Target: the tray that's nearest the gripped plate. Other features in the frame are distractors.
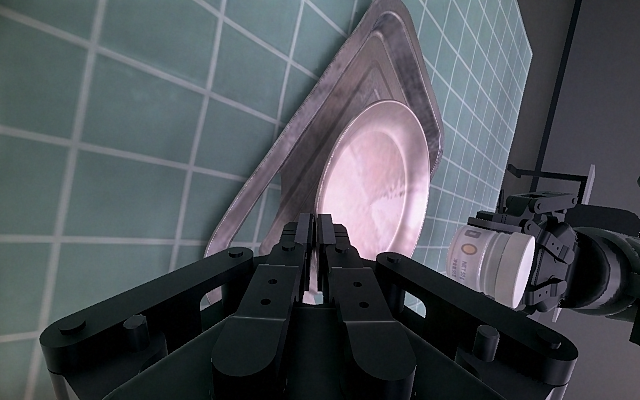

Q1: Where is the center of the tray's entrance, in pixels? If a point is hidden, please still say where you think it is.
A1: x=366, y=189
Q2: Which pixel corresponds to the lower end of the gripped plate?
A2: x=369, y=204
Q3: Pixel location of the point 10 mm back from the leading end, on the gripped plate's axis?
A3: x=382, y=207
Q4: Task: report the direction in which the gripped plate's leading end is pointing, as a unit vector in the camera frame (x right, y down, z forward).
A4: [-0.74, -0.18, 0.65]
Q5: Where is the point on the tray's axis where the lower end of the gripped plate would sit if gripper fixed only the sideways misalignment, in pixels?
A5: x=389, y=194
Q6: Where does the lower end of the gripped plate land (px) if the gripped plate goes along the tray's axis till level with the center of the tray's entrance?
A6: x=345, y=199
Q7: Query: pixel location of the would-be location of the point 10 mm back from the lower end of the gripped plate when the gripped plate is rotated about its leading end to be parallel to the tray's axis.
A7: x=381, y=207
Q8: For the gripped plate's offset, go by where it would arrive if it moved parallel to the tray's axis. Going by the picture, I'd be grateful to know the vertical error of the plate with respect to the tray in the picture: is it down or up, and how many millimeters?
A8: Down, 10.7 mm
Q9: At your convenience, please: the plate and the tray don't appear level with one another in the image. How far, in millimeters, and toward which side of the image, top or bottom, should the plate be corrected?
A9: Toward the top, 10.7 mm
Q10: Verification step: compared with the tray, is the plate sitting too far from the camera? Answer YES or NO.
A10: NO
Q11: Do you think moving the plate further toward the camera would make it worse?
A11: Yes
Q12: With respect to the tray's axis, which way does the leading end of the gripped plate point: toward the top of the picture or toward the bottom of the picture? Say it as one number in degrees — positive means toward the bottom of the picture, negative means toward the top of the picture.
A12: 1
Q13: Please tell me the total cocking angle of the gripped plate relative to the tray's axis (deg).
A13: 1
